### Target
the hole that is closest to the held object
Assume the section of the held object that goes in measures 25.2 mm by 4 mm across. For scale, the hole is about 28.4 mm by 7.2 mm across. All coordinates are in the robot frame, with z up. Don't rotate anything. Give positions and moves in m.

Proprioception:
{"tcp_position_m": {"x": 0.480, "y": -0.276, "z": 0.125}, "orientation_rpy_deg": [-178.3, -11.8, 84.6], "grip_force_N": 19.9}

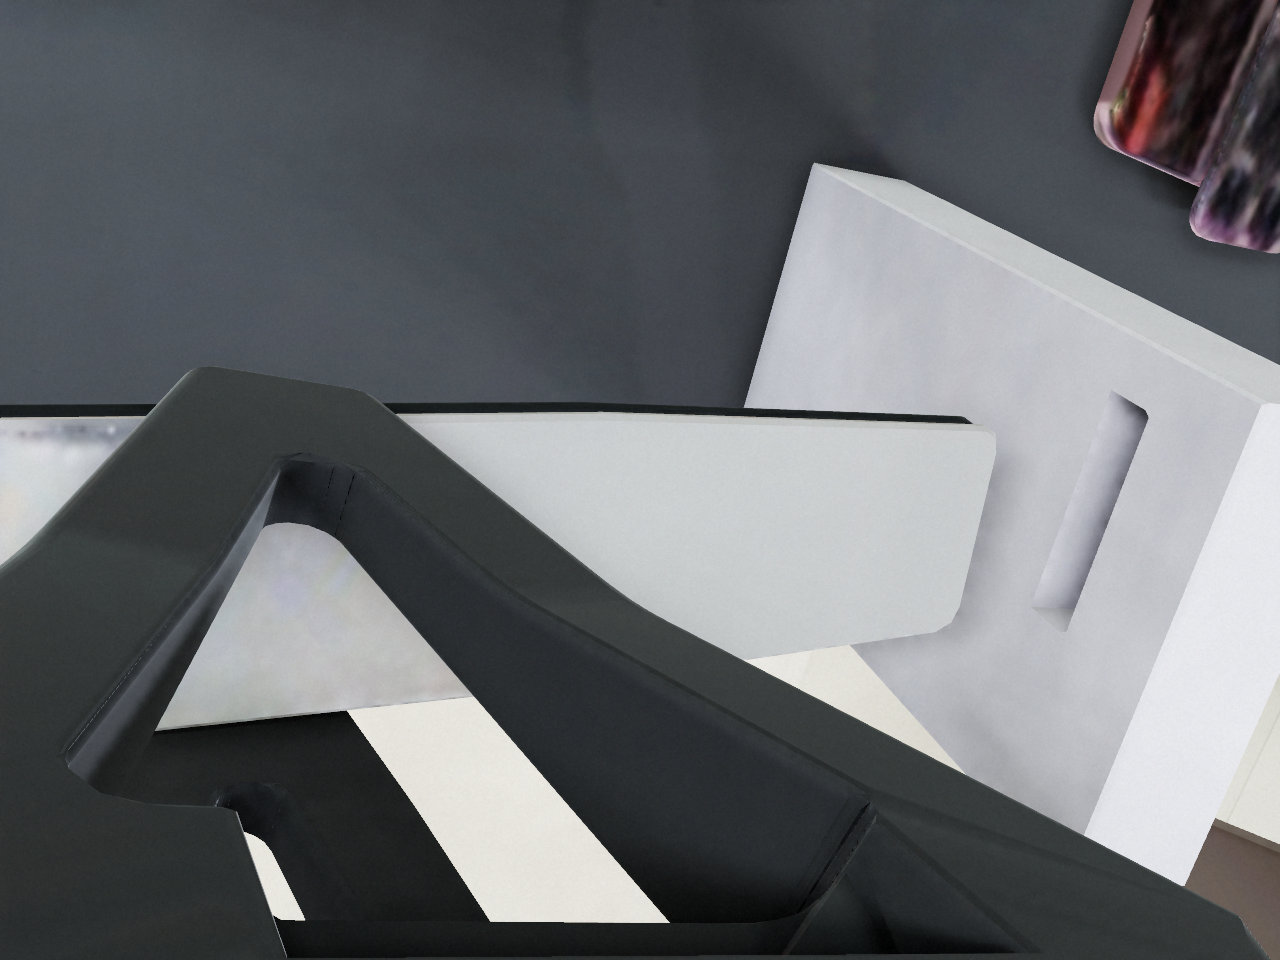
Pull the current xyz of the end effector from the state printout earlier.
{"x": 0.480, "y": -0.276, "z": 0.125}

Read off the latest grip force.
19.9 N
